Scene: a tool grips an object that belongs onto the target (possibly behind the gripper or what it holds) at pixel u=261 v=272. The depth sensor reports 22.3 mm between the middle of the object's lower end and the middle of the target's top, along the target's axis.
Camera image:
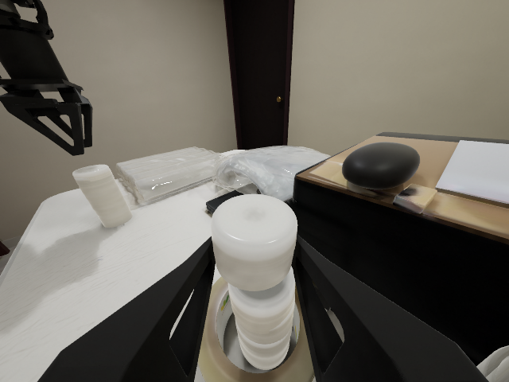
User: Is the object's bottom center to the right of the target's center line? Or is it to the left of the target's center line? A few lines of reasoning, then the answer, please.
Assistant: Bottom at [253, 252], target at [261, 272]
Gap along the axis ≈ 22.3 mm
Pushed straight on, it lands at [255, 272]
Its miss has a component of 6.0 px to the left
Scale that way ≈ 1.28 px/mm
Offset = 6.0 / 1.28 = 4.7 mm
=> left

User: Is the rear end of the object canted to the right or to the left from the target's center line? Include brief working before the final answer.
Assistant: Bottom at [253, 252]
30 mm back along its center line: [254, 219]
If it were straight, that would be at [251, 218]
The difference has a component of 2.7 px to the right
At about 1.6 px/mm, that's 2.7 / 1.6 = 1.7 mm
Its rear end leans asin(1.7 / 30) = 3° that way, so its bottom points to the left
=> right
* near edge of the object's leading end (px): [254, 291]
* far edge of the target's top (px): [259, 247]
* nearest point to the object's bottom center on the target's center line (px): [260, 252]
